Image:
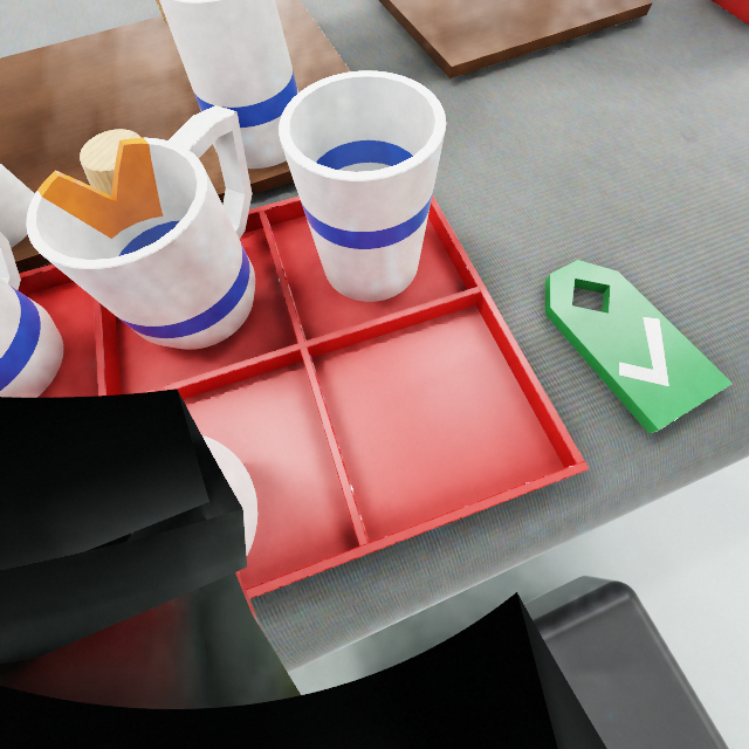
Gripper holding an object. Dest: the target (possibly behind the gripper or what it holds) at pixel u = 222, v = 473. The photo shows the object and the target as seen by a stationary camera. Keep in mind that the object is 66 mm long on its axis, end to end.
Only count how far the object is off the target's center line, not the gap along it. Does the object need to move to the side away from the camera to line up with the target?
No
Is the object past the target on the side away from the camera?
Yes
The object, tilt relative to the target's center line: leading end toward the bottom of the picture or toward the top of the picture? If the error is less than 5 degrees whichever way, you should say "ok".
Up
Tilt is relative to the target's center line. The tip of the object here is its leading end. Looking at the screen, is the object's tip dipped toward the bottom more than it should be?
No
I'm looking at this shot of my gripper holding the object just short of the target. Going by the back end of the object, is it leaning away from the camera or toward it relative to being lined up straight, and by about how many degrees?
Toward the camera, 8.6°
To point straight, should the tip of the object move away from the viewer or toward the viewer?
toward
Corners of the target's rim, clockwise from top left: x=106, y=410, x=300, y=348, x=360, y=546, x=120, y=637
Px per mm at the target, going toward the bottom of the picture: 3.1
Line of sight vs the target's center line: 24.6 degrees
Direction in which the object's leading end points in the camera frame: [-0.07, 0.21, 0.97]
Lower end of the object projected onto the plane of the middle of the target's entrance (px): x=189, y=520
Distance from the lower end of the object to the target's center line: 17.8 mm
